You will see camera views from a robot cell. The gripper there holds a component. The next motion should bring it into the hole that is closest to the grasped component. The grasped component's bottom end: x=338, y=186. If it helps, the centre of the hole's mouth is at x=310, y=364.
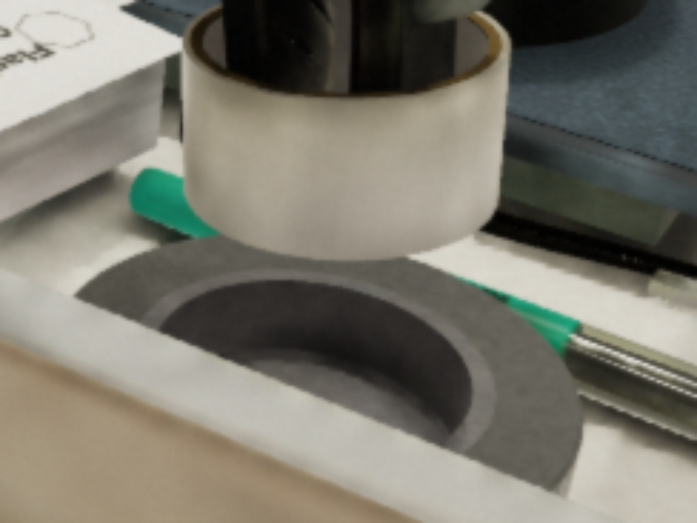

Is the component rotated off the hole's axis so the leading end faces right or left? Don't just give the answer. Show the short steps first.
Leading end at x=338, y=186
20 mm back along its center line: x=342, y=58
If it were straight, that would be at x=356, y=60
The difference has a component of 14.6 px left
At about 7.29 px/mm, that's 14.6 / 7.29 = 2.0 mm
Its top leans asin(2.0 / 20) = 6° that way, so its leading end points right
So: right
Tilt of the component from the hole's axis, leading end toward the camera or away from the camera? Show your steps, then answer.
Leading end at x=338, y=186
20 mm back along its center line: x=342, y=58
If it were straight, that would be at x=356, y=60
The difference has a component of 1.6 px away from the camera
At about 2.88 px/mm, that's 1.6 / 2.88 = 0.6 mm
Its top leans asin(0.6 / 20) = 2° that way, so its leading end points toward the camera
So: toward
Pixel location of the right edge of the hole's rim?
x=472, y=391
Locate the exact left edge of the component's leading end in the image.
x=184, y=177
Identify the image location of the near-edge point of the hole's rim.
x=296, y=460
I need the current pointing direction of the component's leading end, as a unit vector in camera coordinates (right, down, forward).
[0.05, 0.90, 0.43]
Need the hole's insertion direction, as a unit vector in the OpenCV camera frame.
[-0.04, 0.88, 0.47]
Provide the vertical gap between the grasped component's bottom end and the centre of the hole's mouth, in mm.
31.1
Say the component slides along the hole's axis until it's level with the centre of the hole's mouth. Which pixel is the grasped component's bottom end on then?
x=312, y=362
